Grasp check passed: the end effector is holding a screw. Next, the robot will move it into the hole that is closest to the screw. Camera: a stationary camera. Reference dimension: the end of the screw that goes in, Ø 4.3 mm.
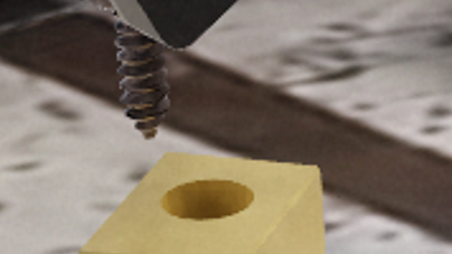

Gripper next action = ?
Shift the screw 4.6 mm right and 4.3 mm to the near side. Then push it straight in.
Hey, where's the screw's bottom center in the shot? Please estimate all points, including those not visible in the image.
(150, 136)
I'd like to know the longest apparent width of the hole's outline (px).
94 px
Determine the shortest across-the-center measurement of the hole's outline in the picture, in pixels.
40 px
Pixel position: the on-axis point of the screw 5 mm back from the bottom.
(145, 84)
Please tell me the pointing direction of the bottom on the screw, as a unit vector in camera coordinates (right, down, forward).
[0.04, 0.89, 0.45]
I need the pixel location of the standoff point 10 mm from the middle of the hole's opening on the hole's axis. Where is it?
(199, 96)
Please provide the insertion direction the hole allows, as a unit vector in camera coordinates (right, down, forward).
[0.04, 0.90, 0.44]
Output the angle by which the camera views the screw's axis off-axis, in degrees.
65.0°
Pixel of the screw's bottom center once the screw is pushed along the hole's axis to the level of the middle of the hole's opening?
(154, 183)
